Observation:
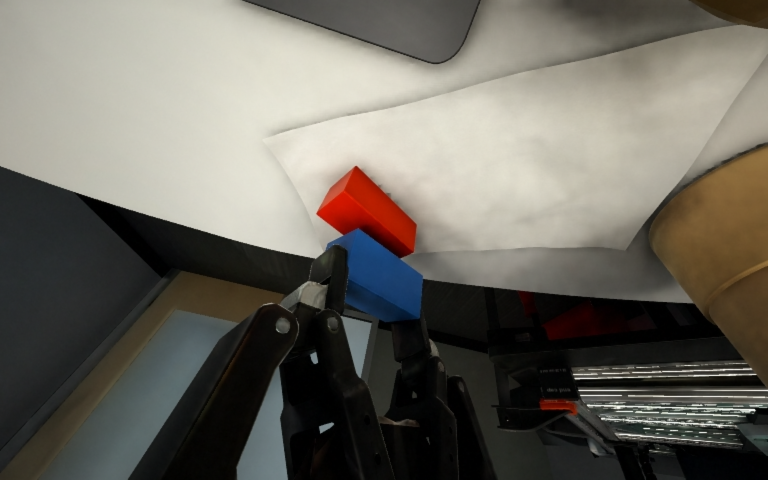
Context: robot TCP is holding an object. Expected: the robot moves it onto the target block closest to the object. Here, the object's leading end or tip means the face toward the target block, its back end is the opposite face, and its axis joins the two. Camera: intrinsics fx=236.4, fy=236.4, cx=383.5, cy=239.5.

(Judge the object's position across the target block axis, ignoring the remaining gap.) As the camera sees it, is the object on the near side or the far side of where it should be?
the far side
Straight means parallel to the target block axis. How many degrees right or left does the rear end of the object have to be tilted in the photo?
2° left.
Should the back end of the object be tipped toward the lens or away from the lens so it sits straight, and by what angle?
Toward the lens, 7°
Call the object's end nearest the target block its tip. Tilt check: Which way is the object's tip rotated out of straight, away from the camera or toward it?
The tip is rotated 7° toward the camera.
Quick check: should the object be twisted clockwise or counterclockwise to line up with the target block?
counterclockwise
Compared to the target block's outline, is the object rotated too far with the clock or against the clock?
with
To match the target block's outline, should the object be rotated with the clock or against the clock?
against
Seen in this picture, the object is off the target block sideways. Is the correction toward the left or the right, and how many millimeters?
Toward the left, 10.7 mm
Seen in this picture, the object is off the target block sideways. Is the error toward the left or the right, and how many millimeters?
Toward the right, 10.7 mm
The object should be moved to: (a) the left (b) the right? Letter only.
a
